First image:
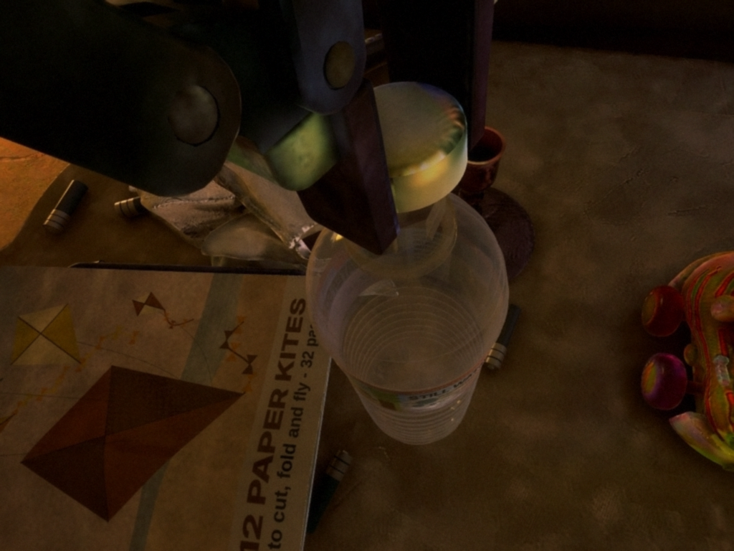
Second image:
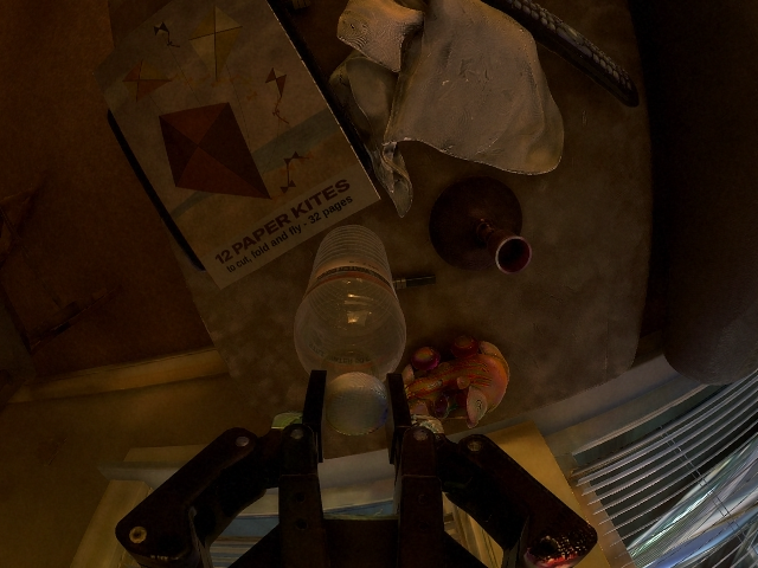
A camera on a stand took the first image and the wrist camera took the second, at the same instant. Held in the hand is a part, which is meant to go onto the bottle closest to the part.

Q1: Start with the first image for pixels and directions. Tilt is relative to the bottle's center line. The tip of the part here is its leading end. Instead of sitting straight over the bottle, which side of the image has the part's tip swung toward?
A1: Right

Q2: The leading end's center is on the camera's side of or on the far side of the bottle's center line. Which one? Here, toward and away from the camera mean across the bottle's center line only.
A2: far side

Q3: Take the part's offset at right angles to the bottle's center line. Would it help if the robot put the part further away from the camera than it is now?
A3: No

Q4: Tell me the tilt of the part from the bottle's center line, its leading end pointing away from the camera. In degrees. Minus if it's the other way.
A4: -3

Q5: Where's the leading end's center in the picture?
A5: (400, 162)

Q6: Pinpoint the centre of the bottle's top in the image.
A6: (394, 194)

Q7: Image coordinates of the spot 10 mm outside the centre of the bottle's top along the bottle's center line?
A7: (391, 164)

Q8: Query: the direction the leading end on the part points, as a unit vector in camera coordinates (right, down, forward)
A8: [0.18, 0.52, 0.83]

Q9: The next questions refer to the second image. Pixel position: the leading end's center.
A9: (356, 398)

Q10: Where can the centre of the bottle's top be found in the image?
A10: (349, 387)

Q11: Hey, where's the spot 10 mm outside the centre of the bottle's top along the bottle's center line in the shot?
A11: (349, 401)

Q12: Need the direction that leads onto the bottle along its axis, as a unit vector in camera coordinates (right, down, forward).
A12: [-0.06, -0.41, 0.91]

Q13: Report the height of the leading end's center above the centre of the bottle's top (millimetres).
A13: 7.7 mm

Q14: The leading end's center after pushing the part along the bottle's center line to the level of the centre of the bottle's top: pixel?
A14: (355, 387)

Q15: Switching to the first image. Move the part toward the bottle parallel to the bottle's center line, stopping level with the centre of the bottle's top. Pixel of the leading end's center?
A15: (401, 185)

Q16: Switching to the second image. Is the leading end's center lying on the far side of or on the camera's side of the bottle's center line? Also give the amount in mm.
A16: 0.0 mm
